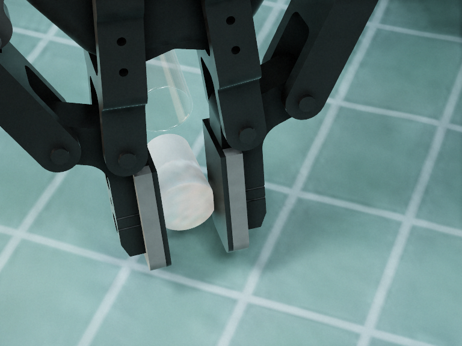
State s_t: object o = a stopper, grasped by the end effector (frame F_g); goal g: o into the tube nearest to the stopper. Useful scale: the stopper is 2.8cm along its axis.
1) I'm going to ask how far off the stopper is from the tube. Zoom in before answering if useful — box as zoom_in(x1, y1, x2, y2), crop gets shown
zoom_in(80, 30, 300, 250)
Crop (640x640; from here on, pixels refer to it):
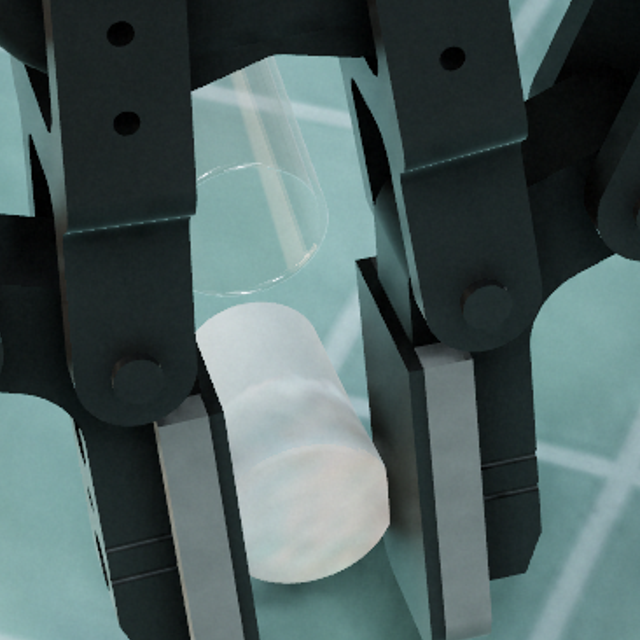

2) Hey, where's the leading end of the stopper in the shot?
(249, 354)

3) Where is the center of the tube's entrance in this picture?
(242, 231)

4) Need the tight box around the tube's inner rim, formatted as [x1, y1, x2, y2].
[164, 169, 321, 292]

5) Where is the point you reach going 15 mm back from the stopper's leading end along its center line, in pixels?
(279, 439)

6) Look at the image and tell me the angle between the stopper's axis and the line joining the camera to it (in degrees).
41

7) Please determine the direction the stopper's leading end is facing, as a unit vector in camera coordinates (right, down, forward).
[-0.26, -0.63, 0.73]

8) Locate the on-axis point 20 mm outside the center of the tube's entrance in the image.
(282, 350)

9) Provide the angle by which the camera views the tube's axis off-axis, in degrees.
43

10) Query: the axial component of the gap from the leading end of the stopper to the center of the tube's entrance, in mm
9

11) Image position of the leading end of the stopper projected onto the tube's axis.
(260, 285)

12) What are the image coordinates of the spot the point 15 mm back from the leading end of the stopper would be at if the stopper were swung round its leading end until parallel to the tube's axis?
(278, 446)

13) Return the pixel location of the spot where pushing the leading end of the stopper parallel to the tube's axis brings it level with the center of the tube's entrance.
(232, 301)

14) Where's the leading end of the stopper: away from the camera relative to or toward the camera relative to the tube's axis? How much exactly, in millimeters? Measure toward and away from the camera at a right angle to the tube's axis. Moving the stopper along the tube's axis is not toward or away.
10 mm away

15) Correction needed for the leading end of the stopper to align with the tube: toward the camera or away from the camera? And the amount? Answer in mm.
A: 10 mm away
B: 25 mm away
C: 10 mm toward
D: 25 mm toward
C

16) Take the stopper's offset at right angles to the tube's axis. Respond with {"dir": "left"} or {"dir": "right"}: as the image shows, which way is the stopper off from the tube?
{"dir": "left"}

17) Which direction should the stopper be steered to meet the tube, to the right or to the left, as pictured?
It should be steered to the right.

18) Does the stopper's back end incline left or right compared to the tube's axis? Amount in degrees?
1° right

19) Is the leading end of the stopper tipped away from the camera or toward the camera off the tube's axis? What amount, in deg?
4° away

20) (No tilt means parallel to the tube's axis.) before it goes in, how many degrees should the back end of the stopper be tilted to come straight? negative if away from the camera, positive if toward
-4°
